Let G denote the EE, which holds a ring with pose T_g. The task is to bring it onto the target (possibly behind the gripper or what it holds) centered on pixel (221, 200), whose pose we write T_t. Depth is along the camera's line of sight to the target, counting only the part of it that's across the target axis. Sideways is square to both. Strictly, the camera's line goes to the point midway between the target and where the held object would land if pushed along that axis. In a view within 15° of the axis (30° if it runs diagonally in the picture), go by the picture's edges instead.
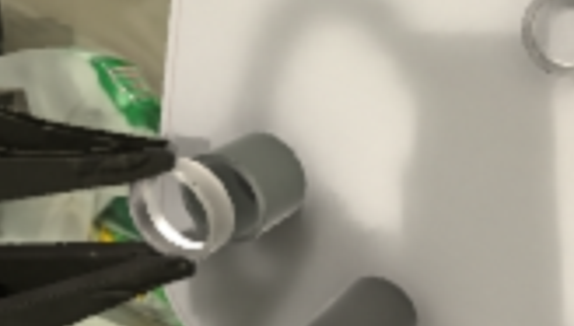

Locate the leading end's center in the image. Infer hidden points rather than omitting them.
(191, 204)
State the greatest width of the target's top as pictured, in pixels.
101 px
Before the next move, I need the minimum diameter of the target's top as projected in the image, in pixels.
73 px
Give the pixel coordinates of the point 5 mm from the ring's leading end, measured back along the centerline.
(178, 211)
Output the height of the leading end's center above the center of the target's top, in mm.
6 mm
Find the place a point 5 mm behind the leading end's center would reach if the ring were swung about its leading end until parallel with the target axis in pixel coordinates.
(179, 211)
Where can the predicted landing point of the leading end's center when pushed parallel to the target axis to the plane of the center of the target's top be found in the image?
(206, 196)
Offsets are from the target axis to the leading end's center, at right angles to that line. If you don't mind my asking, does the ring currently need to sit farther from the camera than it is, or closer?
closer
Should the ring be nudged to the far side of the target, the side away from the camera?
No
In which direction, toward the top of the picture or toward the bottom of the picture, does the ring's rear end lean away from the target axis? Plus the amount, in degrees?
up, 1.1°
